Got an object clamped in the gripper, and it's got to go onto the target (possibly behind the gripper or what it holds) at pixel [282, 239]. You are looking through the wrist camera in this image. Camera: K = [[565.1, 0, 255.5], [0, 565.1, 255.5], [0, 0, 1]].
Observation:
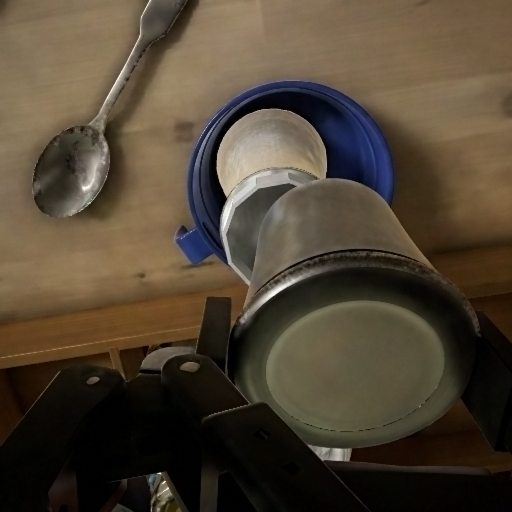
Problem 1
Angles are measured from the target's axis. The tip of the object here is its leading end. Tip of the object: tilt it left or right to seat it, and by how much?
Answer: Left by 3°

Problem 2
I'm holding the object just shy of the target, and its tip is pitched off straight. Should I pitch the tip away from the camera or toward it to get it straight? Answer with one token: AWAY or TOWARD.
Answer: AWAY
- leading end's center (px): (327, 241)
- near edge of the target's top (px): (266, 181)
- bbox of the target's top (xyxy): [222, 179, 343, 294]
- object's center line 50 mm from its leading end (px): (347, 336)
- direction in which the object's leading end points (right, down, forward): [0.00, -0.54, 0.84]
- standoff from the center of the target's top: 9 mm
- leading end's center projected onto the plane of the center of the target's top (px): (324, 233)
